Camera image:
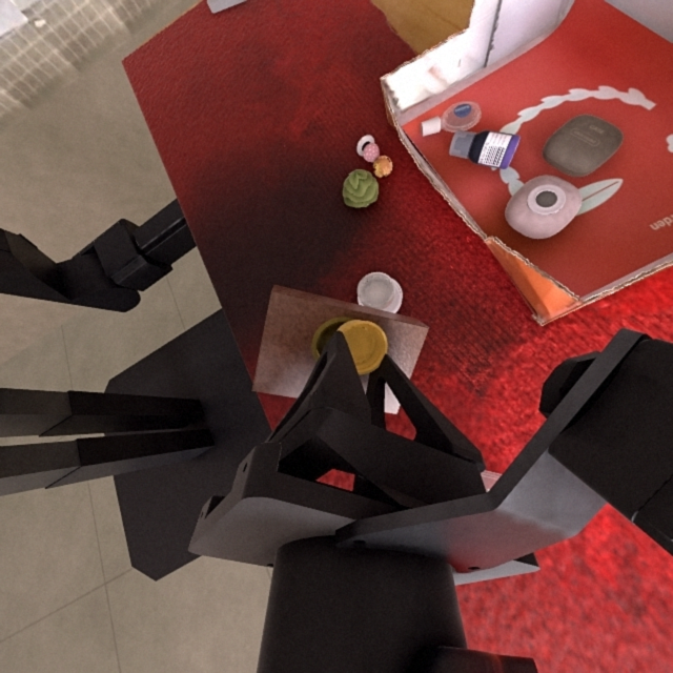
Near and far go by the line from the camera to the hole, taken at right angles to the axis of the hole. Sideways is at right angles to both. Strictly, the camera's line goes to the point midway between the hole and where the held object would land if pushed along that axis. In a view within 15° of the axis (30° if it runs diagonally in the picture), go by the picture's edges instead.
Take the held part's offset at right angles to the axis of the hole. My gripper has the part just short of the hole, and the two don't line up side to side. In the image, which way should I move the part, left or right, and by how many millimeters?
Left, 8.2 mm
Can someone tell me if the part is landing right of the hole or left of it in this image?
It's landing right of it.
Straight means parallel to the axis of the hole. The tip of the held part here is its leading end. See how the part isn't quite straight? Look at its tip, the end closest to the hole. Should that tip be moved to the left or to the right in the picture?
Right
